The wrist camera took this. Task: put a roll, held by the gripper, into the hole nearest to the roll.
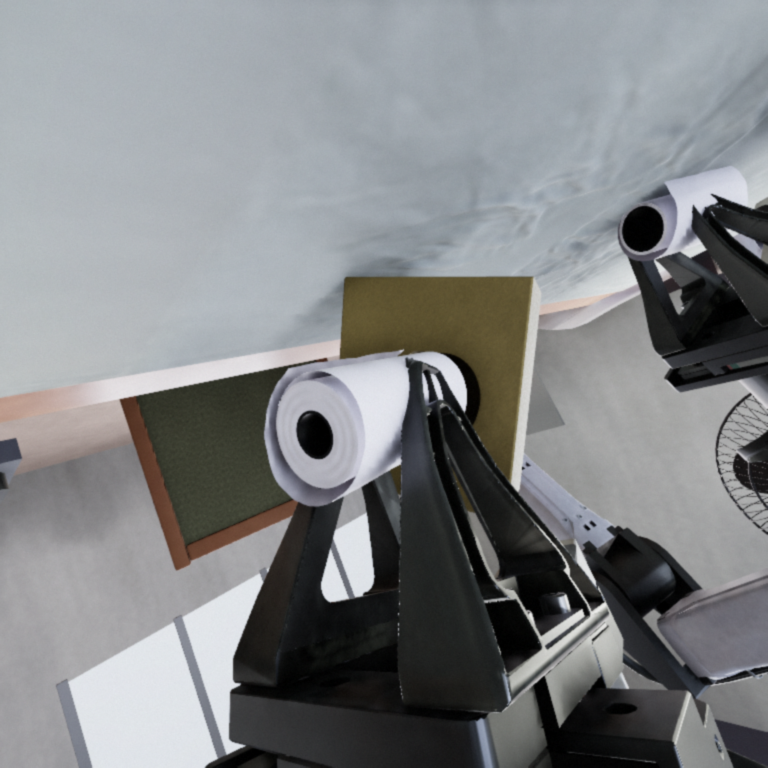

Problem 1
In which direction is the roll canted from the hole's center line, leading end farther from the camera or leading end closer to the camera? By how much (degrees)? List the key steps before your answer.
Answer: If it were straight, the roll would be seen about 21° from end-on
It's seen about 31° from end-on
Its rear end leans 31 - 21 = 10° farther from the camera, so its leading end points closer to the camera
Answer: 10 deg closer

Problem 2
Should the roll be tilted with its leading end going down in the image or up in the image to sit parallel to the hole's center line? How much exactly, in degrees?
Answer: 1 deg down
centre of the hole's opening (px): (429, 402)
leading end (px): (420, 399)
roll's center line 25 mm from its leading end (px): (381, 413)
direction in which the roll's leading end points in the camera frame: [0.55, -0.14, 0.82]
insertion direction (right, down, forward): [0.42, -0.06, 0.90]
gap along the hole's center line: 7.2 mm
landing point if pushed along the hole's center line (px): (426, 397)
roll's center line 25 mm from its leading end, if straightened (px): (392, 407)
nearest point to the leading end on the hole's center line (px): (422, 405)
